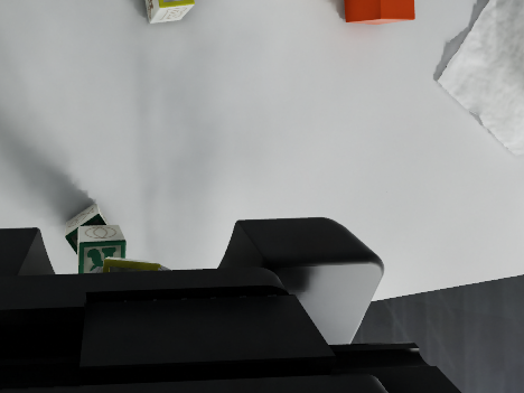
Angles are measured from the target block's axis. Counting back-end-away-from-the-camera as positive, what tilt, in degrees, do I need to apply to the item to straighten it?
25 degrees

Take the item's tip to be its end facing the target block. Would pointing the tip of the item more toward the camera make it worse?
No

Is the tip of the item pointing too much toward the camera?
No

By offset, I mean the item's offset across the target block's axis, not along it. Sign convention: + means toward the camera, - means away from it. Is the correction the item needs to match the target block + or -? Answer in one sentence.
The correction is +.

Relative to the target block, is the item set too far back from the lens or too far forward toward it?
Too far back from the lens, 11.9 mm.

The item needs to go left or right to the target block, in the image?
Left

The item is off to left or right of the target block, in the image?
Right

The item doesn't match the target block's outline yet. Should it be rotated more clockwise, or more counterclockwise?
It should be rotated more counterclockwise.

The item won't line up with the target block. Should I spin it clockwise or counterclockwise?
Spin it 6° counterclockwise.

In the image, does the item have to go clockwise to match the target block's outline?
No.
